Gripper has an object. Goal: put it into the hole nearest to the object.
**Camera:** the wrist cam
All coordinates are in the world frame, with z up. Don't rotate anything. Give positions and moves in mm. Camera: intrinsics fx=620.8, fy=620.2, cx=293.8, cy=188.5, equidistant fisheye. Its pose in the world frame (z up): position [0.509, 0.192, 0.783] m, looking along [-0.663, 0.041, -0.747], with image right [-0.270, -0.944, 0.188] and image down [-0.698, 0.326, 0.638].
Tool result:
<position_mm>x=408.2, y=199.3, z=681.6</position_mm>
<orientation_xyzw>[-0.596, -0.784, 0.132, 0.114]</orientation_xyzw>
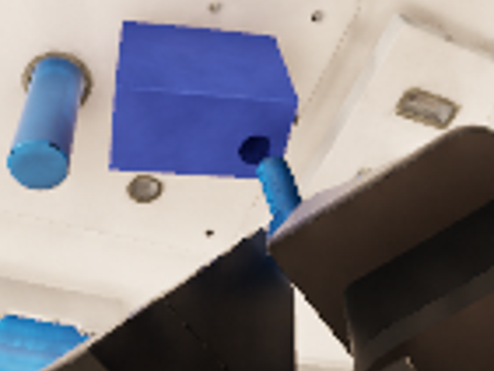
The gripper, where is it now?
x=408.2, y=199.3, z=681.6

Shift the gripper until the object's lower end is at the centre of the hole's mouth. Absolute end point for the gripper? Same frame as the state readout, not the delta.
x=410.4, y=202.0, z=675.5

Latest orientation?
[-0.596, -0.784, 0.132, 0.114]
